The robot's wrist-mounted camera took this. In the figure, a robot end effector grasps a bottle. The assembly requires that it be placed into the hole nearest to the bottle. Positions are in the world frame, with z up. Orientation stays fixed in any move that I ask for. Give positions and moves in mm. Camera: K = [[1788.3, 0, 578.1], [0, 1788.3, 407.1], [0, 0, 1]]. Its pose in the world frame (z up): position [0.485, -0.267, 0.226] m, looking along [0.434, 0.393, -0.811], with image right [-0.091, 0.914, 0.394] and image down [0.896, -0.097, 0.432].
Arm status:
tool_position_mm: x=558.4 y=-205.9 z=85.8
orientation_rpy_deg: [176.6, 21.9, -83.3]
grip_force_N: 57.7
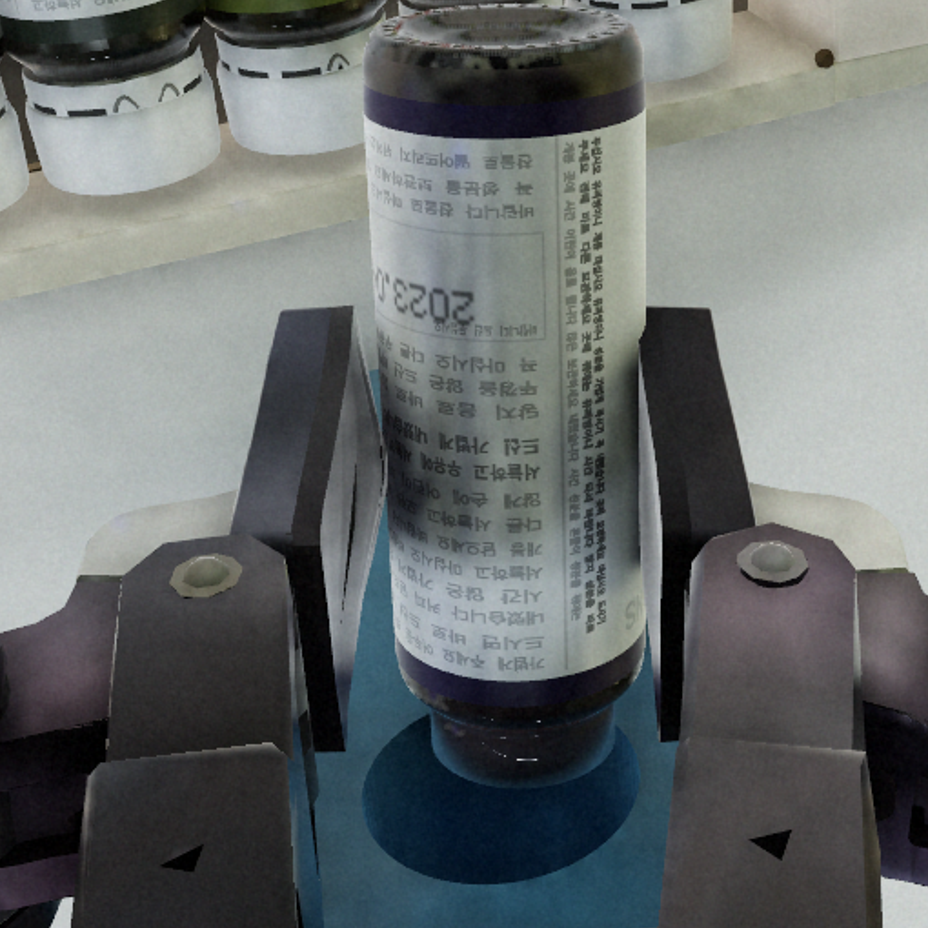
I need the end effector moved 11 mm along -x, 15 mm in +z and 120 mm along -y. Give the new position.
x=547.4 y=-325.9 z=100.8
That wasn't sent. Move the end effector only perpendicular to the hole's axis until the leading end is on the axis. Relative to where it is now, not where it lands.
x=0.5 y=-2.6 z=-1.1
